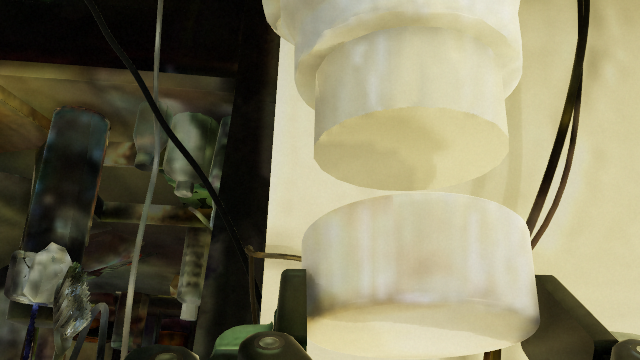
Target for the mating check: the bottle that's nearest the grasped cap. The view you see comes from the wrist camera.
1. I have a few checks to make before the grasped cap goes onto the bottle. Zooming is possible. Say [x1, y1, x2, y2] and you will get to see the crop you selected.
[270, 30, 600, 360]
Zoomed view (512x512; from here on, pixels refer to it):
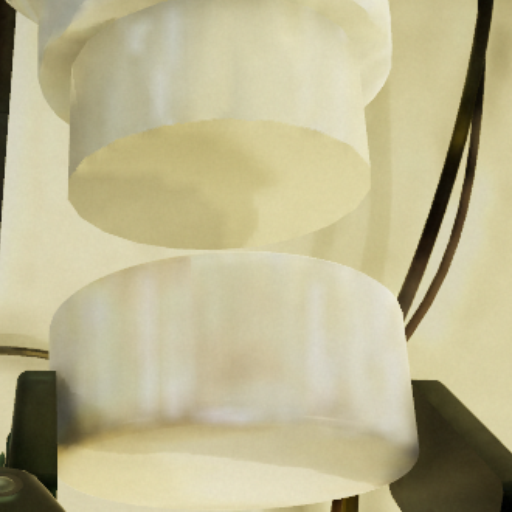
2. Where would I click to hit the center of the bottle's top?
[216, 194]
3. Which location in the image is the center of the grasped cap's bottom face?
[221, 325]
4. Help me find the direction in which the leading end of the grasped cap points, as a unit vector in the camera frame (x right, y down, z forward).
[0.01, -0.88, 0.47]
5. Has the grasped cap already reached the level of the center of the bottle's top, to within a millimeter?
No
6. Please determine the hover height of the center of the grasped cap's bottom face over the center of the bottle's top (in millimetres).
23.8
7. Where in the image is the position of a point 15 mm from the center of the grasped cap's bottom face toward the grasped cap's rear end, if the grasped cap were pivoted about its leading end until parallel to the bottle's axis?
[224, 408]
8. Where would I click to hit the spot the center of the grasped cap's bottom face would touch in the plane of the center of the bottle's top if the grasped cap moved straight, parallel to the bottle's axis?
[215, 205]
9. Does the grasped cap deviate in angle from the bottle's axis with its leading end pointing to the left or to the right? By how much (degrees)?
1° left
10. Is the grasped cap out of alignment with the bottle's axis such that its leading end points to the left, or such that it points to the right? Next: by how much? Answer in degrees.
1° left
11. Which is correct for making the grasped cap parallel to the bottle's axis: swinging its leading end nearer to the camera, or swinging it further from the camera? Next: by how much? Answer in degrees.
5° nearer
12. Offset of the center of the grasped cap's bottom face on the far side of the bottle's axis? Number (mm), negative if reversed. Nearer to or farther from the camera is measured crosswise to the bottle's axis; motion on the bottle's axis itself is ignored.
4.7
